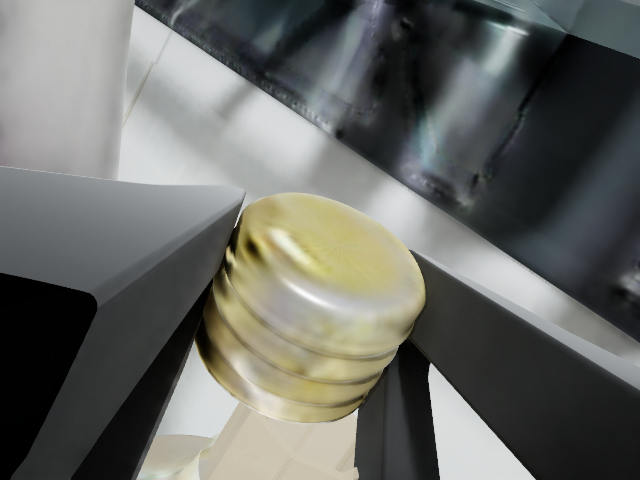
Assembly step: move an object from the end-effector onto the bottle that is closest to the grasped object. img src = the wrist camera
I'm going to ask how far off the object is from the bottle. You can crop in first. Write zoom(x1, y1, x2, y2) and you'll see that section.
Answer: zoom(80, 100, 460, 480)
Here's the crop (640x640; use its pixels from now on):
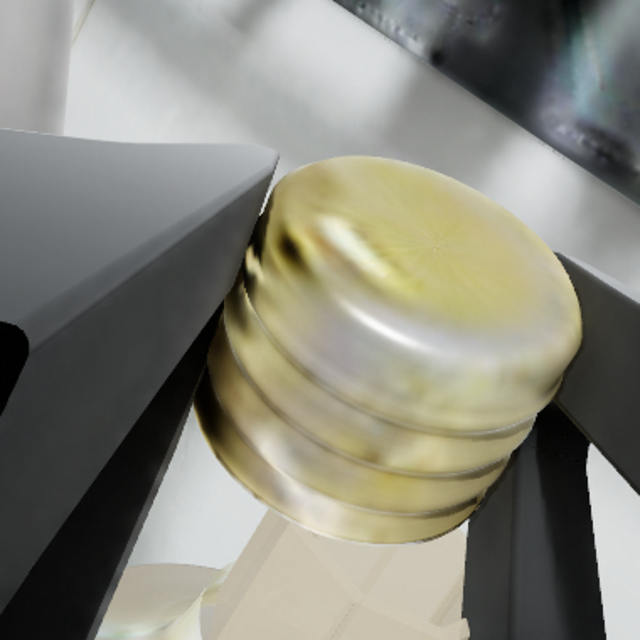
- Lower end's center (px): [347, 411]
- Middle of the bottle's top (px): [395, 541]
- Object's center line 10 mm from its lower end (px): [392, 323]
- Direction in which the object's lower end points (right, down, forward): [-0.38, 0.78, 0.50]
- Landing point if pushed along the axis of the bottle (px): [307, 476]
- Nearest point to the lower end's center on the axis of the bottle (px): [438, 476]
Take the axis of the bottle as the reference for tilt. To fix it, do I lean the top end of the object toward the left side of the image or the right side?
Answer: Right side
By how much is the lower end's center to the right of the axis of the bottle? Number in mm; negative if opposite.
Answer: -9.1
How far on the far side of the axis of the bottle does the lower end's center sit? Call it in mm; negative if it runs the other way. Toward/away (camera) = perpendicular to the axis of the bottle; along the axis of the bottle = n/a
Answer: 0.6
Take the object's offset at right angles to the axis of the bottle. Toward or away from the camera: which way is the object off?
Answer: Away from the camera
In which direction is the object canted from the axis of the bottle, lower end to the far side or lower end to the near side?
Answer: Far side
